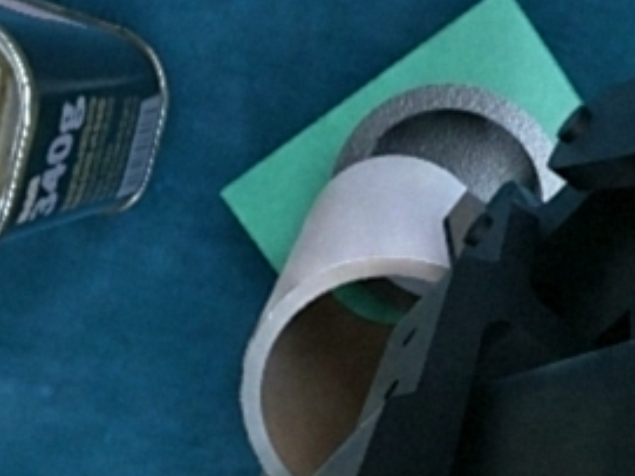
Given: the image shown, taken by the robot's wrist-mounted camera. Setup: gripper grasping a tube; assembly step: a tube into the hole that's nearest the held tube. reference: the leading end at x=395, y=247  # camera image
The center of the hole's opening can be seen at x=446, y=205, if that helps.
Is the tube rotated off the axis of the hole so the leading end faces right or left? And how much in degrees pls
left, 3.3°

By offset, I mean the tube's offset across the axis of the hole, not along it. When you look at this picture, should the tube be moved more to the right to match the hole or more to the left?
right

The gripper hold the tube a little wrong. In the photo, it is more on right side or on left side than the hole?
Left side

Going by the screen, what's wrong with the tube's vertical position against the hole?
It's low

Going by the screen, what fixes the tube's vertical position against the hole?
Bring it higher

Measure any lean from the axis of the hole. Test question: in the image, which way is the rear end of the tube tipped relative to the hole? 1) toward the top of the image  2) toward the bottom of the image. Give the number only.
2
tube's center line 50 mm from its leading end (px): x=394, y=308
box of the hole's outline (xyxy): [352, 108, 543, 299]
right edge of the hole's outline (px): x=544, y=206
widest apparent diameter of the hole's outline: 192 px
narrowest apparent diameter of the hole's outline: 189 px
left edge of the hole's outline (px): x=351, y=204
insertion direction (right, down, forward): [0.09, -0.21, 0.97]
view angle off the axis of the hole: 7.2°
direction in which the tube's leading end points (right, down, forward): [0.03, -0.28, 0.96]
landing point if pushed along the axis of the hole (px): x=397, y=243
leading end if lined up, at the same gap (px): x=446, y=208
